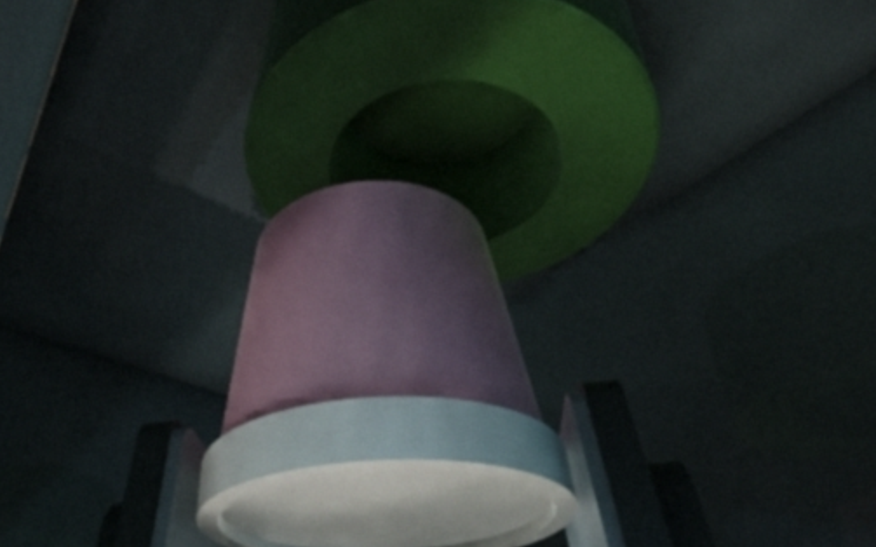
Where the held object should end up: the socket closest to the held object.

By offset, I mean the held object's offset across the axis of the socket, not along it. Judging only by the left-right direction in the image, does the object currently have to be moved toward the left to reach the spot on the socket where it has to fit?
No
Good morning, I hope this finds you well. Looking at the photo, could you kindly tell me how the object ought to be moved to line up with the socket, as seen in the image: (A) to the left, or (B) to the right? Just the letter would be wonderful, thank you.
B
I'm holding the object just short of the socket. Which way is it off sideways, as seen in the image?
Left.
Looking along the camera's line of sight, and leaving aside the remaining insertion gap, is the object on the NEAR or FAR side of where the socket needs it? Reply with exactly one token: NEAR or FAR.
NEAR
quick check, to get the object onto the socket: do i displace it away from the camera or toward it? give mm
away from the camera, 4.1 mm
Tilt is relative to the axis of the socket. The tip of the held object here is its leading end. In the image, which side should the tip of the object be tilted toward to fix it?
Right
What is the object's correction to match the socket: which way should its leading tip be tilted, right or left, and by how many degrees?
Right, 4.8 degrees
